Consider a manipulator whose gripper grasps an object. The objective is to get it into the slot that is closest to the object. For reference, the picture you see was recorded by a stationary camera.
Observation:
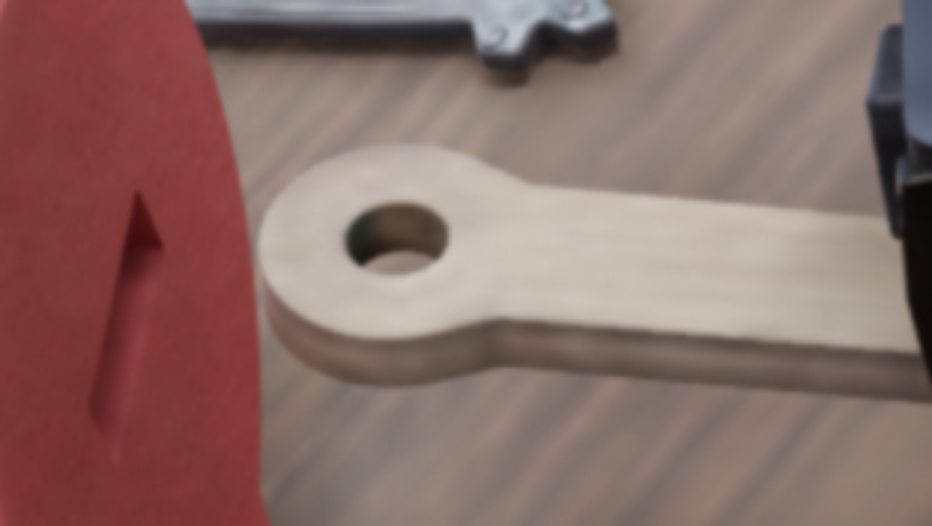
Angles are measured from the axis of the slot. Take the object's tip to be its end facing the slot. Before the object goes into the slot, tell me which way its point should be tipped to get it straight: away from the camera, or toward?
Away
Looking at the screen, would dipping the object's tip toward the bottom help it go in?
Yes
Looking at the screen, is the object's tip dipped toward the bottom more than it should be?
No
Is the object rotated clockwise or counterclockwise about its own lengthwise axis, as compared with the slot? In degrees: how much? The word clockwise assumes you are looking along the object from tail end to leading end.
4.2° clockwise
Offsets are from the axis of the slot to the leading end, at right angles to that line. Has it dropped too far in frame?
No
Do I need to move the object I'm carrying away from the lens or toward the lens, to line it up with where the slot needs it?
I need to move it away from the lens.
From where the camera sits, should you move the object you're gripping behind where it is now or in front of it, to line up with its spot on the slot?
Behind
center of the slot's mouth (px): (127, 327)
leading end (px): (263, 252)
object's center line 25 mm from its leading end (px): (531, 276)
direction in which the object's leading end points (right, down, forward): [-0.98, -0.09, 0.19]
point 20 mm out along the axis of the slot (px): (332, 311)
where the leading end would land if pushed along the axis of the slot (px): (113, 264)
